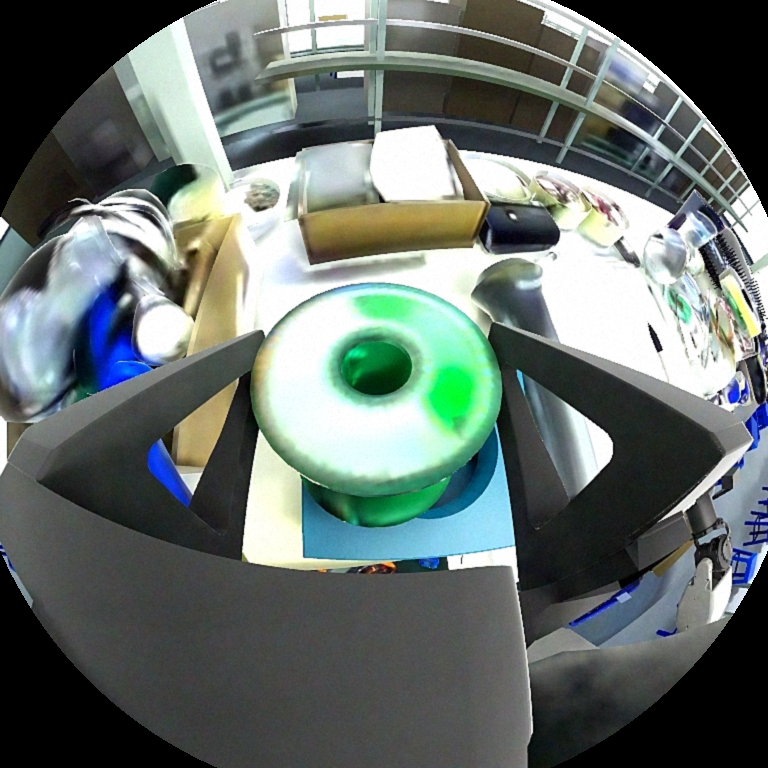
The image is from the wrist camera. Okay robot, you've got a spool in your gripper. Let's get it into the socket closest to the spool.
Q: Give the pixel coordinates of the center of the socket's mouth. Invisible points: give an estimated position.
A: (432, 447)

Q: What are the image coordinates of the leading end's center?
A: (375, 448)

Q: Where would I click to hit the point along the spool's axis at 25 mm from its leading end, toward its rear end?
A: (375, 428)

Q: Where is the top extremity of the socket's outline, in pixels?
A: (429, 378)

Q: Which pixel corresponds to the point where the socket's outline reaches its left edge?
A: (359, 448)

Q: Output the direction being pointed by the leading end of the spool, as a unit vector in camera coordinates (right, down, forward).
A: [-0.03, 0.54, 0.84]

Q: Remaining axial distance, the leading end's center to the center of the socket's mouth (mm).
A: Unclear from nearly end-on: probably 6 to 23 mm. A look from the side would settle it.

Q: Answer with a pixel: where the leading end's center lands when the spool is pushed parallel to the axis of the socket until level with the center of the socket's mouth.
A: (375, 449)

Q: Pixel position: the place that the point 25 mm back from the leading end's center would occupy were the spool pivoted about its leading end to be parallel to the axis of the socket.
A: (376, 444)

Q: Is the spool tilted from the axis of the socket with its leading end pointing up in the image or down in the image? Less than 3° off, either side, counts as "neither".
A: down

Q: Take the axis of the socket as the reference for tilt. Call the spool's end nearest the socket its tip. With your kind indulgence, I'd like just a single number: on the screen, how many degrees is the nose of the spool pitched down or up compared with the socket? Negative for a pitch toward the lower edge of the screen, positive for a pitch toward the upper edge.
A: -16°

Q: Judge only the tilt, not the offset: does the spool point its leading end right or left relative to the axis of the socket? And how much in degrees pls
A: 1° right

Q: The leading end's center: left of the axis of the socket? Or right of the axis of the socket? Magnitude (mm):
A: 31.7 mm left

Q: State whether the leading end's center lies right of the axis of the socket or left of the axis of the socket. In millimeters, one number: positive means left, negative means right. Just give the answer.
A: 31.7
